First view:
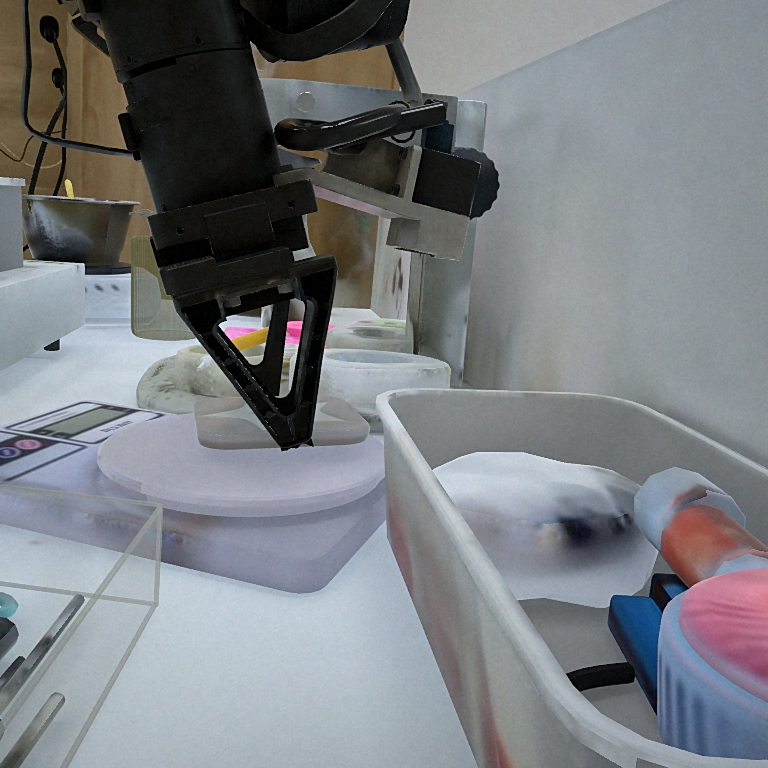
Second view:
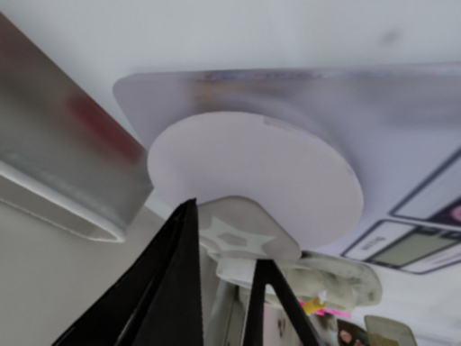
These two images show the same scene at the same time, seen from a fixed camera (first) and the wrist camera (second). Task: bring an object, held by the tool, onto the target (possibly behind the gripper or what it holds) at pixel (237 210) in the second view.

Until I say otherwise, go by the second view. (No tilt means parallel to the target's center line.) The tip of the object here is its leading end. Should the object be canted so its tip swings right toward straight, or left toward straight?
Right
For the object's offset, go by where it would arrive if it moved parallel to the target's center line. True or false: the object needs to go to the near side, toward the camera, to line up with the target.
True
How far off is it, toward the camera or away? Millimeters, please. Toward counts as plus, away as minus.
-23 mm
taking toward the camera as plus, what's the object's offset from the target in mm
-23 mm
